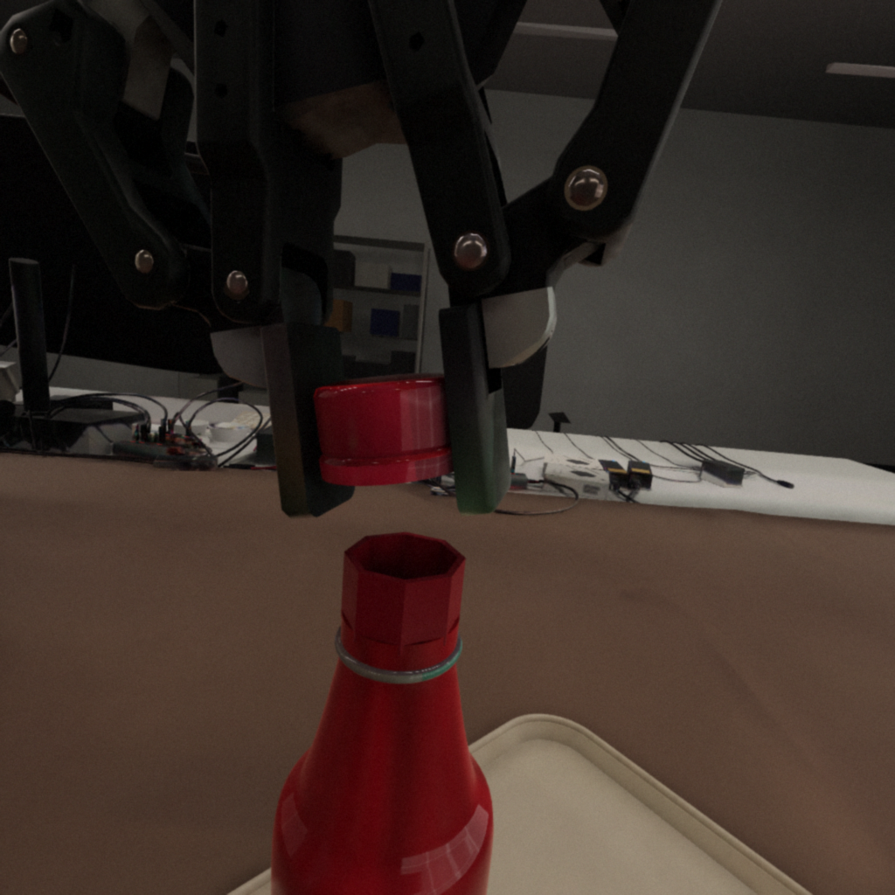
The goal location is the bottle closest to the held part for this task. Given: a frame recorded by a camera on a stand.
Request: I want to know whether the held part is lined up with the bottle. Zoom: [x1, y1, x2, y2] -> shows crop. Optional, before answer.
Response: [250, 330, 550, 630]
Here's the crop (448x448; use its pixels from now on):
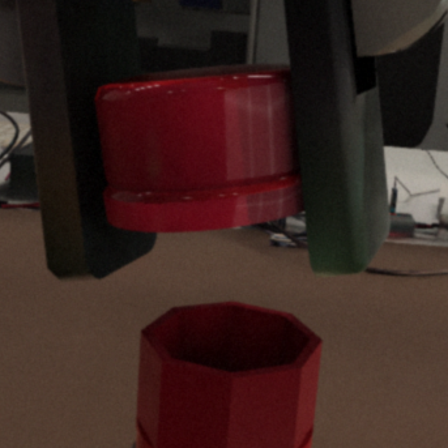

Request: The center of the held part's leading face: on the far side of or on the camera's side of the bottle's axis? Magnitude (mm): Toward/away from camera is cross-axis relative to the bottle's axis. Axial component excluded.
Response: far side, 3.6 mm

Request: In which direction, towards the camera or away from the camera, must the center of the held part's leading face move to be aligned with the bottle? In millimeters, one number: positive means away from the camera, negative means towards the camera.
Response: -3.6

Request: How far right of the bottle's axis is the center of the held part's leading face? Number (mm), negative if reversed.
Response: -3.1

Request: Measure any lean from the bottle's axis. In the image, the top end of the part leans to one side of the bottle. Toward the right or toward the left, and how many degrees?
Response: Toward the left, 10.1°

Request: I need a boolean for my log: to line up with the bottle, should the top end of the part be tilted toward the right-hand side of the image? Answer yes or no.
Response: yes

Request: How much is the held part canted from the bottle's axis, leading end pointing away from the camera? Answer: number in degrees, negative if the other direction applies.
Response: -3.1
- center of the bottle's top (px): [232, 335]
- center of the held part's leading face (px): [218, 204]
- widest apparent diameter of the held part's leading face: 222 px
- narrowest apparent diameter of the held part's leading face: 44 px
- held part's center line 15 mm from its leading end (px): [206, 91]
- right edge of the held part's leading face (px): [327, 193]
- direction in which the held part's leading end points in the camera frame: [0.09, 0.98, 0.17]

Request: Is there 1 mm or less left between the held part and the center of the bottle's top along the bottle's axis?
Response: no
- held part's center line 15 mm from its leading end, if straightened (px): [226, 92]
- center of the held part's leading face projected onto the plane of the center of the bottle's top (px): [210, 323]
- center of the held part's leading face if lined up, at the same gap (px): [242, 213]
